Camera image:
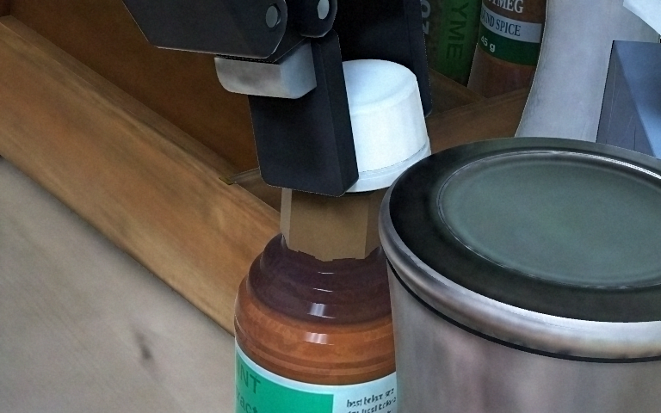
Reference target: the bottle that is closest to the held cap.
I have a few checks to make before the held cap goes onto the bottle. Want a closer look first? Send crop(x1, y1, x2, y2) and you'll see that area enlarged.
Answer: crop(260, 0, 530, 270)
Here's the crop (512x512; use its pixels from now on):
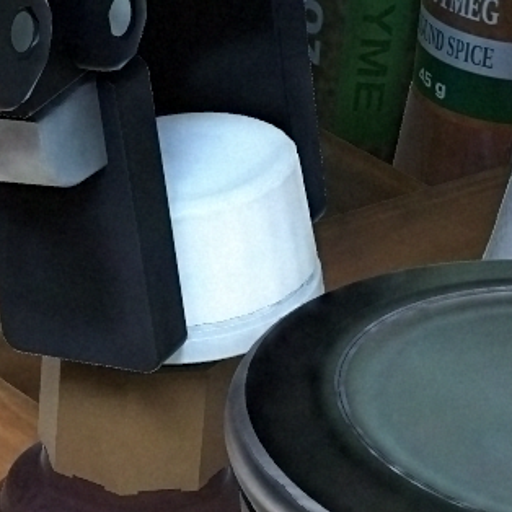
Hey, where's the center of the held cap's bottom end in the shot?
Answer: (198, 304)
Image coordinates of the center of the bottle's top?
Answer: (145, 328)
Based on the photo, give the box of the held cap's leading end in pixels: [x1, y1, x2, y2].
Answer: [74, 247, 323, 365]
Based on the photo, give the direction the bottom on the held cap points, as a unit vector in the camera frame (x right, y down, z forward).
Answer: [0.13, 0.87, 0.47]
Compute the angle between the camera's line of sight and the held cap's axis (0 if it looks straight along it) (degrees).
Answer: 63.1°
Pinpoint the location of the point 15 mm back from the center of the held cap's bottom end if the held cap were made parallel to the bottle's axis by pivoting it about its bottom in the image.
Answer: (208, 190)
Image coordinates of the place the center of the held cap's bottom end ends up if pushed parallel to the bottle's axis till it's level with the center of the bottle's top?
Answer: (195, 342)
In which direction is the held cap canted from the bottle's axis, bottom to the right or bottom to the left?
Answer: right
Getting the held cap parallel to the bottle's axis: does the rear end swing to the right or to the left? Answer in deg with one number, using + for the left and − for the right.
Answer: -11.2
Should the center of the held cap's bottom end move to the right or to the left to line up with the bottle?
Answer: left
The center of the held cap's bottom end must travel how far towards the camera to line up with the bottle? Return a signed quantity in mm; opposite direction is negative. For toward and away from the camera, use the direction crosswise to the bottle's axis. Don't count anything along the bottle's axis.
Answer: -3
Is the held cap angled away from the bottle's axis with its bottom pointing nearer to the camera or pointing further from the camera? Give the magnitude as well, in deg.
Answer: further, 0.8°
